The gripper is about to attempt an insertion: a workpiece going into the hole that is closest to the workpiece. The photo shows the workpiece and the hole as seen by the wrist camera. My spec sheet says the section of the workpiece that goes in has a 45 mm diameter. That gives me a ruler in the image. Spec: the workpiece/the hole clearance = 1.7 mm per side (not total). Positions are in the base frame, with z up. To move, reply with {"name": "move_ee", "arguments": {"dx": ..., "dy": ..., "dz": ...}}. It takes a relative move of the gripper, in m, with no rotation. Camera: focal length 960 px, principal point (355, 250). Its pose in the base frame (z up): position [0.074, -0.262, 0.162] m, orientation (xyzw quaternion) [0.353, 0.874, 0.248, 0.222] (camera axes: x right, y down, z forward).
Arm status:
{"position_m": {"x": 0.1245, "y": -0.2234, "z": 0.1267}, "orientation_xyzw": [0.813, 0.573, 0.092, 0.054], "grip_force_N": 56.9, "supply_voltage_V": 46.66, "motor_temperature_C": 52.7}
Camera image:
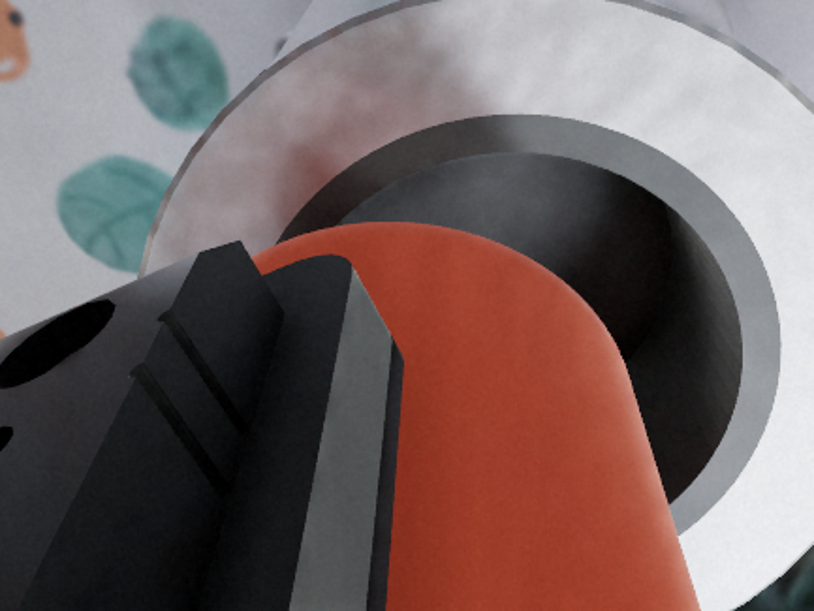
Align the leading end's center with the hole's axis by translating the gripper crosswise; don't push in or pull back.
{"name": "move_ee", "arguments": {"dx": -0.0077, "dy": 0.0083, "dz": -0.0015}}
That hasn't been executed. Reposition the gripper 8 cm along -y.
{"name": "move_ee", "arguments": {"dx": 0.0000, "dy": -0.0800, "dz": 0.0000}}
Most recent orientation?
[0.813, 0.573, 0.092, 0.054]
